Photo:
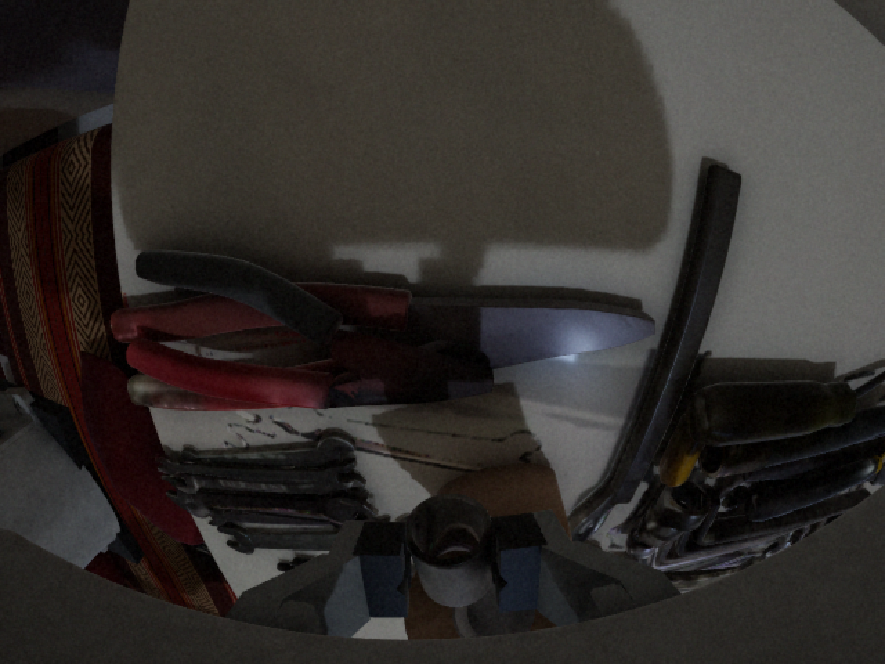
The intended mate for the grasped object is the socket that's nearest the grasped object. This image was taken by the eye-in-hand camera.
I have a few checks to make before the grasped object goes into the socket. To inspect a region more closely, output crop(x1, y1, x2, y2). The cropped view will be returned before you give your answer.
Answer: crop(340, 404, 600, 664)
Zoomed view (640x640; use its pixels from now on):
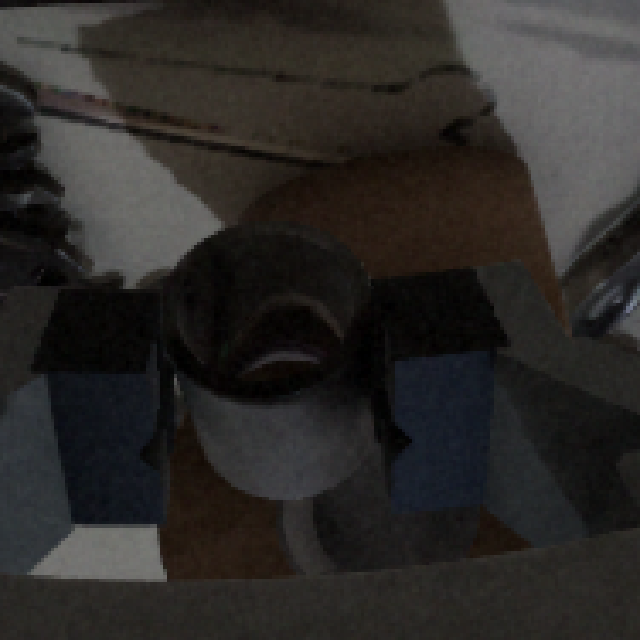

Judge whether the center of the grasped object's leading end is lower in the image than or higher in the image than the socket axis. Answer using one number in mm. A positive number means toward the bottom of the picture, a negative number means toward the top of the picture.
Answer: -11.9

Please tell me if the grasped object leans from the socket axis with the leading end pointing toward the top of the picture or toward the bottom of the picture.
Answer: down

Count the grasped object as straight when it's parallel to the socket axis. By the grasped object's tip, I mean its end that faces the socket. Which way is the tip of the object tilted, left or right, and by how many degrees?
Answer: Left, 10 degrees

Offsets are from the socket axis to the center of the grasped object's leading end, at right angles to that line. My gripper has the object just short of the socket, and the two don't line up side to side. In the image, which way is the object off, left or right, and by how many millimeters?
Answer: Left, 7.0 mm

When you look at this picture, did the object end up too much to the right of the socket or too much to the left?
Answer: left
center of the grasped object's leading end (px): x=287, y=421
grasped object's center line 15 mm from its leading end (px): x=276, y=361
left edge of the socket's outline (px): x=280, y=515
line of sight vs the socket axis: 10°
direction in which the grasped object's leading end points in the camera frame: [0.11, 0.88, 0.47]

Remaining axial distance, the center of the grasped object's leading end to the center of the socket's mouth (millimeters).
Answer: Hard to tell when looking along the axis: roughly 6 to 19 mm. A side view would settle it.
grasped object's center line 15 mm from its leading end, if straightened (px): x=248, y=413
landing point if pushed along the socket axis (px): x=319, y=428
